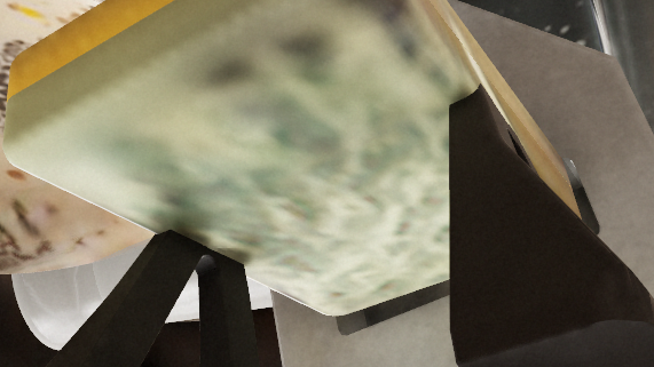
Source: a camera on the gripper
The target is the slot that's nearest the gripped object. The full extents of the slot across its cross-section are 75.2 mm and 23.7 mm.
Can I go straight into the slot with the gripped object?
Not yet. Turn the gripped object 4 degrees anticlockwise, as seen from its rear end. Then push it straight in.
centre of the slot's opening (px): x=451, y=249
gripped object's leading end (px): x=444, y=245
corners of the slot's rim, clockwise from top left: x=324, y=262, x=570, y=154, x=603, y=234, x=340, y=338
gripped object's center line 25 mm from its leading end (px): x=401, y=212
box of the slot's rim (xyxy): [324, 154, 603, 338]
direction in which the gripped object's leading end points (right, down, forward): [0.52, 0.37, 0.77]
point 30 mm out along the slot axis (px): x=402, y=210
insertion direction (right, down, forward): [0.50, 0.36, 0.78]
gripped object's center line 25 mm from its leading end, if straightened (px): x=403, y=212
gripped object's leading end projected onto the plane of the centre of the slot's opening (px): x=452, y=251
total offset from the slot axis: 1 mm
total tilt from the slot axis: 1 degree
